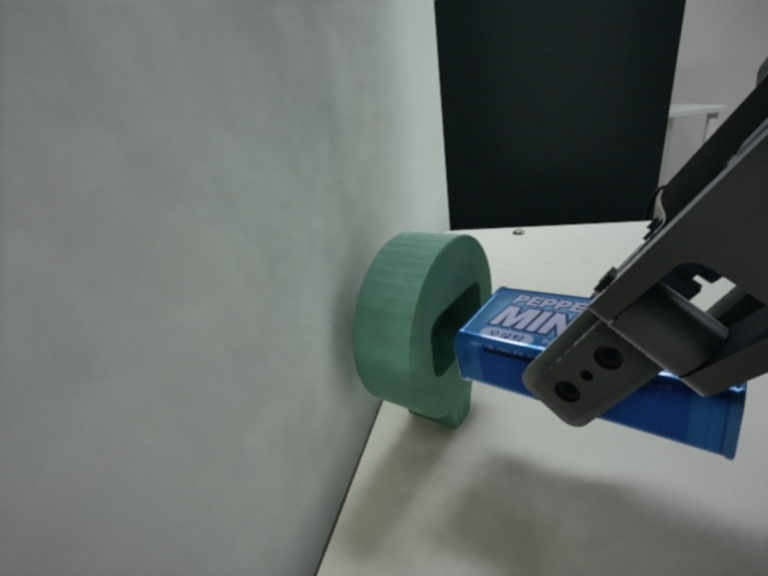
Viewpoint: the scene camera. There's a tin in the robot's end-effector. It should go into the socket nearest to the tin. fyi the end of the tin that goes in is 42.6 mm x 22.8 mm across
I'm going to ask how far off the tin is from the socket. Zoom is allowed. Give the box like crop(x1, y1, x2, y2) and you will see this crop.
crop(310, 50, 750, 490)
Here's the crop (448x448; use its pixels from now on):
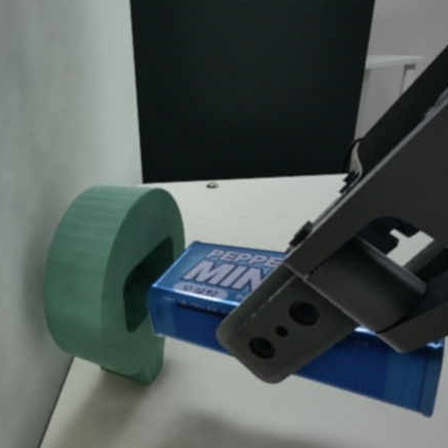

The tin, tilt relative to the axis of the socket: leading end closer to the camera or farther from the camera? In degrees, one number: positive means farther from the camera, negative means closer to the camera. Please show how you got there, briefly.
If it were straight, the tin would be seen about 71° from end-on
It's seen about 63° from end-on
Its rear end leans 71 - 63 = 8° closer to the camera, so its leading end points farther from the camera
Answer: 8

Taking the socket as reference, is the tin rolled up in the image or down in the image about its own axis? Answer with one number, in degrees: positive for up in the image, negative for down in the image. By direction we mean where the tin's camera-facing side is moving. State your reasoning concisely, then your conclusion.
Across its leading end, its midline runs from [173, 261] to [181, 308]
Matched to the socket, that would run from [174, 259] to [179, 310]
So it's rolled about 6° down in the image
Answer: -6

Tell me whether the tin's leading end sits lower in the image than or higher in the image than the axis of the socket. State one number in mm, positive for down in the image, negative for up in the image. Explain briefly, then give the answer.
Leading end at [177, 285], socket at [151, 281]
Gap along the axis ≈ 10.9 mm
Pushed straight in, it lands at [151, 280]
Its miss has a component of 1.3 px up in the image
Scale that way ≈ 2.45 px/mm
Offset = 1.3 / 2.45 = 0.5 mm
Answer: -0.5

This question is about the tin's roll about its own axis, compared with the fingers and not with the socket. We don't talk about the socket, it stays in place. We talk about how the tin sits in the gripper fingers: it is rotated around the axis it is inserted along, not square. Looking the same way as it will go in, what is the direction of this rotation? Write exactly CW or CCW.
CCW

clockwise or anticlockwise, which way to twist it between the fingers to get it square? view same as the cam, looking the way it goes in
clockwise

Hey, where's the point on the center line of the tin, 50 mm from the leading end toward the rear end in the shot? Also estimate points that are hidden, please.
[323, 316]

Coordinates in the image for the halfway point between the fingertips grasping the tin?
[279, 309]

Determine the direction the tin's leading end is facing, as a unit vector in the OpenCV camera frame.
[-0.73, -0.12, 0.67]

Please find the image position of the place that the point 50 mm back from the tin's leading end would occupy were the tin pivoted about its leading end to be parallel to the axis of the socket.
[325, 316]

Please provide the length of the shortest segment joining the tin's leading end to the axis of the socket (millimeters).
0.5 mm

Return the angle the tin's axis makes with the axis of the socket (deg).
8°
